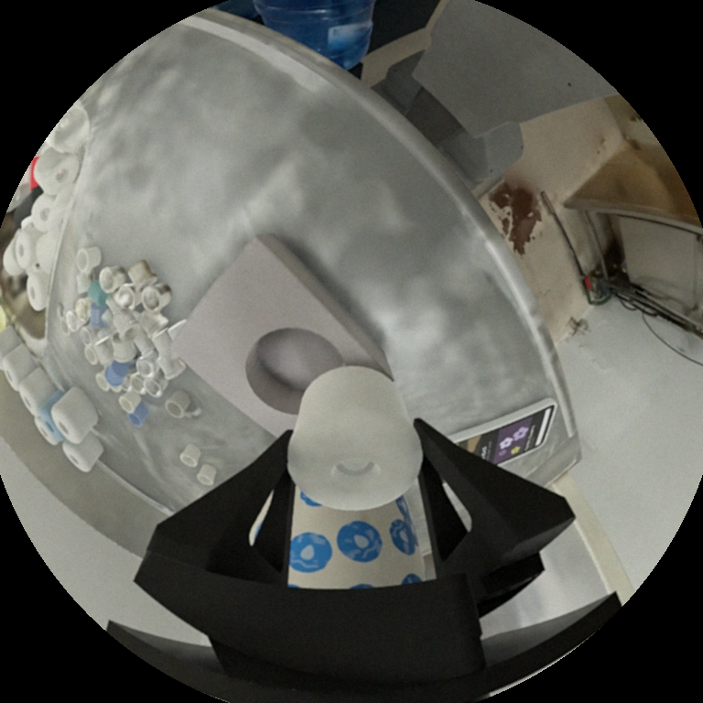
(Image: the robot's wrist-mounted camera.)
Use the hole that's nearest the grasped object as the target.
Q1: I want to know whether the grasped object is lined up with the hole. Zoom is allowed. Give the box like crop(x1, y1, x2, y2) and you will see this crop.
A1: crop(150, 200, 510, 560)
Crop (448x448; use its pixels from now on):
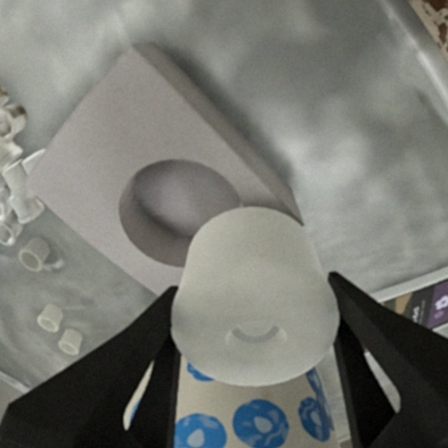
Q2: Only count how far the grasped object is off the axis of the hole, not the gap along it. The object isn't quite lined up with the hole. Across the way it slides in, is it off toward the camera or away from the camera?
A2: away
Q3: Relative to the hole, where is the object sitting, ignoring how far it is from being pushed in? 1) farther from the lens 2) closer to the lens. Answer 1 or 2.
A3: 1
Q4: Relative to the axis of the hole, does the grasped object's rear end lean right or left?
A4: left
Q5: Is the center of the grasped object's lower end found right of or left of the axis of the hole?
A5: right
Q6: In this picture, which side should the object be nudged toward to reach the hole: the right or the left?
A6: It should be nudged toward the left.
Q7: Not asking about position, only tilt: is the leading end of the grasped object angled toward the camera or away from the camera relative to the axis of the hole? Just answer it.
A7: away
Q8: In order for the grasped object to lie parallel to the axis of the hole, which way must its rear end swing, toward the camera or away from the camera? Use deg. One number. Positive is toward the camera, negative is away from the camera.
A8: -8
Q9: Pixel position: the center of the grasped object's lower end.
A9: [251, 266]
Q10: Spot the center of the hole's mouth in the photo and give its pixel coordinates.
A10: [180, 219]
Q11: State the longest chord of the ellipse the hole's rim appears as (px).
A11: 127 px
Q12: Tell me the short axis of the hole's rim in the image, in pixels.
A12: 106 px
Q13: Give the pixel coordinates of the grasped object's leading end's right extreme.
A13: [314, 270]
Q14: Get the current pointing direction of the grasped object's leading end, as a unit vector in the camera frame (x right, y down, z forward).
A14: [-0.03, -0.32, 0.95]
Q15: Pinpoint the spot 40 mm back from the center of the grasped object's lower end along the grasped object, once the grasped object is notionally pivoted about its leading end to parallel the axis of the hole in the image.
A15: [258, 339]
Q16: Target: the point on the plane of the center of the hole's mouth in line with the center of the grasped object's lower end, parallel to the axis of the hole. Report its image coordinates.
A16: [250, 245]
